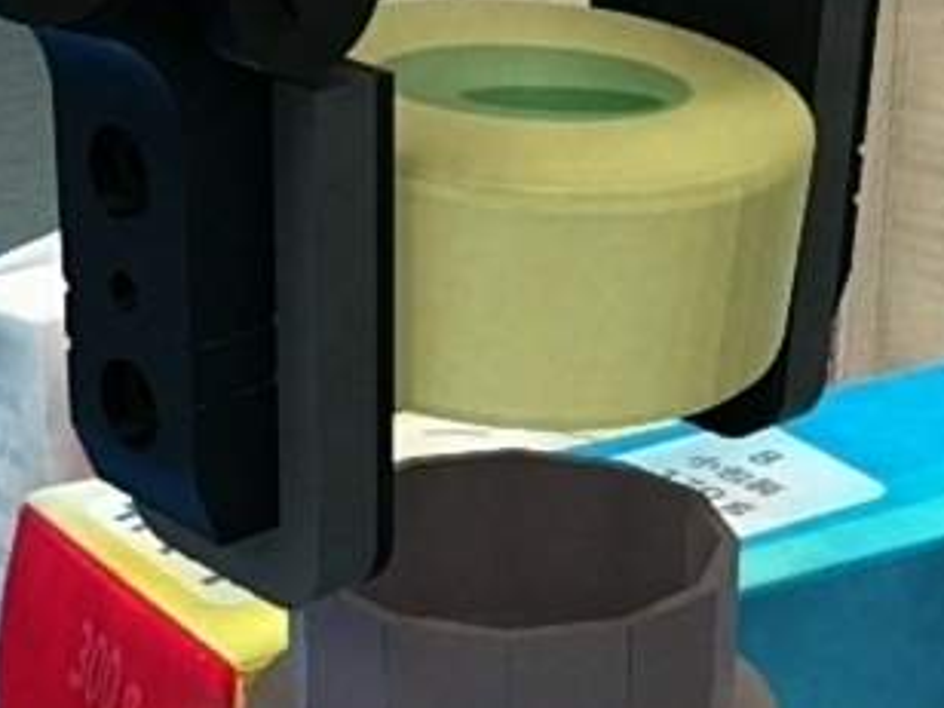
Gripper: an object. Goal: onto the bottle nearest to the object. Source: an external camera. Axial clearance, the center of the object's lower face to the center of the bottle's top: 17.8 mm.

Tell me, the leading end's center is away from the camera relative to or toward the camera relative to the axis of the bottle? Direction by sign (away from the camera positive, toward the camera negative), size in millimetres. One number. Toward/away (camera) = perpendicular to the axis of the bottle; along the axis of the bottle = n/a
1

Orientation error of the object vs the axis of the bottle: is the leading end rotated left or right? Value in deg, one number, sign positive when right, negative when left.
-5.1

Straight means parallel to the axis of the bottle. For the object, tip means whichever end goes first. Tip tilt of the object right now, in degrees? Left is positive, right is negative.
+5.1°

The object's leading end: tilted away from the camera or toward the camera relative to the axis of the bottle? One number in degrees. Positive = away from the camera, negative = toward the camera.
4.9

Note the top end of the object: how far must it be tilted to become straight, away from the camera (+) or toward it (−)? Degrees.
4.9°

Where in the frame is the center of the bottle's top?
(510, 535)

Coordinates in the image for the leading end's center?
(508, 312)

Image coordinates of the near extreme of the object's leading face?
(504, 437)

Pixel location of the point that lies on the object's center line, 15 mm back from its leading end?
(529, 121)

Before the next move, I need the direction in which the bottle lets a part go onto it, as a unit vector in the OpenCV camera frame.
[0.00, 0.93, 0.37]

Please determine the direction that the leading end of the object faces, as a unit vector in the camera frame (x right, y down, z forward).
[-0.08, 0.89, 0.45]

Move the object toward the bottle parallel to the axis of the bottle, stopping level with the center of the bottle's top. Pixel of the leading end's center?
(506, 532)
